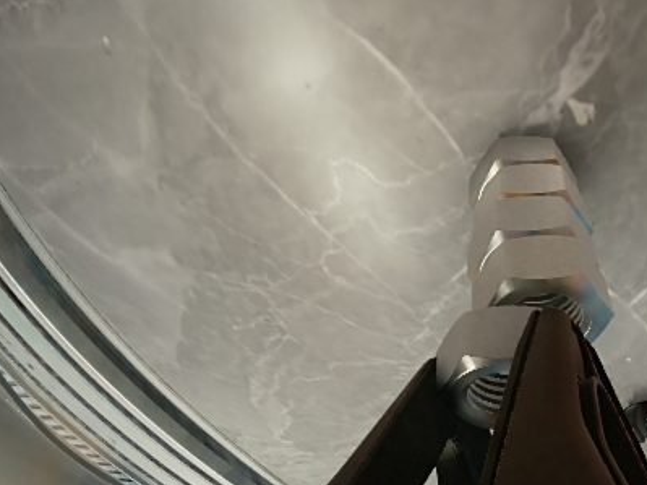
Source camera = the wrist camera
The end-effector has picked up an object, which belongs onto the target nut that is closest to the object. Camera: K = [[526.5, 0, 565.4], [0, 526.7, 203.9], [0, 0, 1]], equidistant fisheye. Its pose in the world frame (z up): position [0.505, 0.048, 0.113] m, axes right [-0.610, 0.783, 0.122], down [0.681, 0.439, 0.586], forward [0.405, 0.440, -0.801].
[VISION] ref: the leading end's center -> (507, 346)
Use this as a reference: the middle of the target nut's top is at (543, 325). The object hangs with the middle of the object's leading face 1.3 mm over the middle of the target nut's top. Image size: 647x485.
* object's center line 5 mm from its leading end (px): (508, 367)
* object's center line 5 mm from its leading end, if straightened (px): (508, 367)
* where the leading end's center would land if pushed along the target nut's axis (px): (506, 340)
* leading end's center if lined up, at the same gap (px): (544, 331)

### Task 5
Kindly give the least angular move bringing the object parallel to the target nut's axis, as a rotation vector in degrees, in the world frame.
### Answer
[0, -1, 0]

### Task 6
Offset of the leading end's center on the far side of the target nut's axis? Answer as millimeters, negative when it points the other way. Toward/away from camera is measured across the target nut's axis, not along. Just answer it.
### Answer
+3.4

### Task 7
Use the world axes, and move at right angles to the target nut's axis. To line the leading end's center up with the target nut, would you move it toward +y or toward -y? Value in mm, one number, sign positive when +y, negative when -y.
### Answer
+3.4

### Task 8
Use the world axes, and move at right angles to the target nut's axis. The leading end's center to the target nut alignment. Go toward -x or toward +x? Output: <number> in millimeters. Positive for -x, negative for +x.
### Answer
+7.0

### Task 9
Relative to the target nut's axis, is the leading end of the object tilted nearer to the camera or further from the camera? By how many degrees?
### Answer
nearer, 1 degree

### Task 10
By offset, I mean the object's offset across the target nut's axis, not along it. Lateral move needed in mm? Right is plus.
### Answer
7.0 mm

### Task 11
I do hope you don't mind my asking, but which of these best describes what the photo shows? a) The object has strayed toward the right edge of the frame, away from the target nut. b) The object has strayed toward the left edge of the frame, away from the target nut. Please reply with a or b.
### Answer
b

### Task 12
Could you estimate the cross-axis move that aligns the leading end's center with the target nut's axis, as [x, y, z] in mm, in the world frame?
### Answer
[-7.0, 3.4, 0.0]
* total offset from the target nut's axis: 7.8 mm
